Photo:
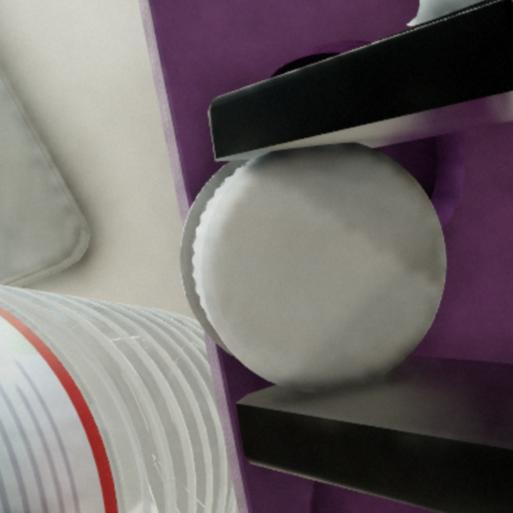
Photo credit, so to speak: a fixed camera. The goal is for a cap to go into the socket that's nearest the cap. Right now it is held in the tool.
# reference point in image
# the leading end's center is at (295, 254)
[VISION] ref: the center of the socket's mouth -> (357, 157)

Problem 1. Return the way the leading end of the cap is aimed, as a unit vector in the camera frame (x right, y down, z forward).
[-0.27, 0.04, 0.96]
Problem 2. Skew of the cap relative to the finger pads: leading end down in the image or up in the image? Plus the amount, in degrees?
up, 2.2 degrees
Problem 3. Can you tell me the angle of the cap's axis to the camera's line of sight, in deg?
13.0 degrees
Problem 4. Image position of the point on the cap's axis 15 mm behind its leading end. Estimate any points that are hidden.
(328, 264)
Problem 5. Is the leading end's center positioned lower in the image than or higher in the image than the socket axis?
lower
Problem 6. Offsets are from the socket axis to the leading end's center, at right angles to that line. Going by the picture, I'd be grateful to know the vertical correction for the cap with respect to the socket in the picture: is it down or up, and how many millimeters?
Up, 12 mm
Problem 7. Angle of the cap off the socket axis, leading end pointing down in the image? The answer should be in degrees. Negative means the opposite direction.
+1.4
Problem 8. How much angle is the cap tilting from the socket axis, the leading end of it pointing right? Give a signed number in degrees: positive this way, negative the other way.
+0.6
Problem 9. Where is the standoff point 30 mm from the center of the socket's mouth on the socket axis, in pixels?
(449, 146)
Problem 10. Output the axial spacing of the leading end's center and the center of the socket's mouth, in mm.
12 mm
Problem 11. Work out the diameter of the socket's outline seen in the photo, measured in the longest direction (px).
236 px
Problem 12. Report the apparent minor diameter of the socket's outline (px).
223 px
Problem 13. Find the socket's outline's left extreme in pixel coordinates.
(240, 156)
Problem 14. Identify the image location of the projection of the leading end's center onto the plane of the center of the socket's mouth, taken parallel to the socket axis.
(275, 247)
